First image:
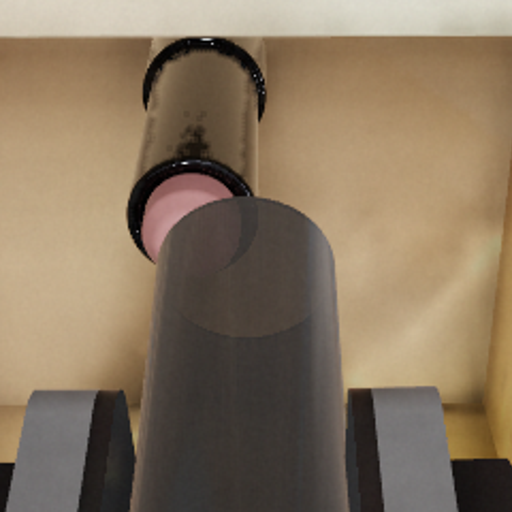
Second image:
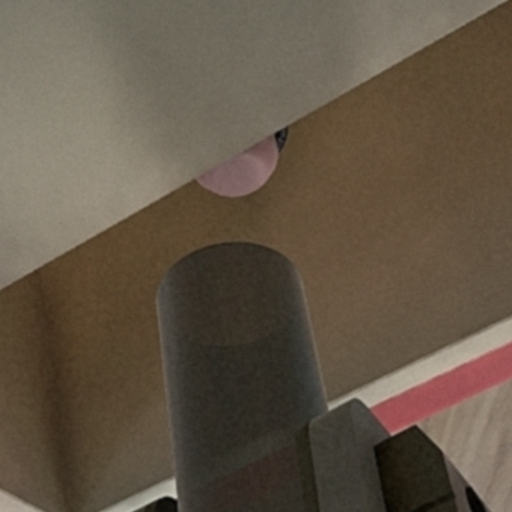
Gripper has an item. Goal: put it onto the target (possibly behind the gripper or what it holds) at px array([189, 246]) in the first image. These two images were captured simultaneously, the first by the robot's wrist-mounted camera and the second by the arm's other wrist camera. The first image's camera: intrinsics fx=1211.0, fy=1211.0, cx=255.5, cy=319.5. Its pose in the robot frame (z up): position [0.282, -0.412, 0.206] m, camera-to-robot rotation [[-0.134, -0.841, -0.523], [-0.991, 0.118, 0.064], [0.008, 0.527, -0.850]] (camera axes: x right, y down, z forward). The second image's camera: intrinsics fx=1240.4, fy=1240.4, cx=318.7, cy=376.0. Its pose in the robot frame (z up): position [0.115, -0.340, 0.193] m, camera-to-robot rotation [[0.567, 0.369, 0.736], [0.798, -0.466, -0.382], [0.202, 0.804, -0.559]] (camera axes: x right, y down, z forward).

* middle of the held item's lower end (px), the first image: (245, 270)
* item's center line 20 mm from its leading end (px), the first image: (242, 401)
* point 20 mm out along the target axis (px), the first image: (182, 340)
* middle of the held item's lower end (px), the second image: (230, 296)
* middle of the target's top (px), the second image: (238, 175)
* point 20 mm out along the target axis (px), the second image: (265, 296)
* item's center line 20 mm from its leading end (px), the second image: (249, 417)
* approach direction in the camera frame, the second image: [-0.20, -0.80, 0.56]
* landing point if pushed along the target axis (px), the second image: (213, 217)
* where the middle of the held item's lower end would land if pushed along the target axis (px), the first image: (245, 211)
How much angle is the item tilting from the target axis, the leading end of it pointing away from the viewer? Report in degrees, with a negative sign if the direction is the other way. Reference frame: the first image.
-7
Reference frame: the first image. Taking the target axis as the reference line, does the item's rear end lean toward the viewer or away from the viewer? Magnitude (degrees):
7 deg away
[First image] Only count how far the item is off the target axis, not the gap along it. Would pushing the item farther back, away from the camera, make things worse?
No
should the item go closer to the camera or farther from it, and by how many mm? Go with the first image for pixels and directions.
farther from the camera, 5 mm
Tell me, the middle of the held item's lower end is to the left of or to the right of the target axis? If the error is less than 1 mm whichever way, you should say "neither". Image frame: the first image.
right
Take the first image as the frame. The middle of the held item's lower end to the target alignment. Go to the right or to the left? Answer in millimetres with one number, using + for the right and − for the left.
-6
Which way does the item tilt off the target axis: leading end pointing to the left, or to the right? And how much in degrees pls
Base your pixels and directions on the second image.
2 deg right
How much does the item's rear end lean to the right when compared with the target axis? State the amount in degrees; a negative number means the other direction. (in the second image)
-2
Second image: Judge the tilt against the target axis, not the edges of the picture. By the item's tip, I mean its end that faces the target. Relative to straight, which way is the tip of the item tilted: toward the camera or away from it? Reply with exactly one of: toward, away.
away
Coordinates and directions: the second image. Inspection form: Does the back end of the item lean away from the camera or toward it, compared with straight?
The back end leans 7° toward the camera.
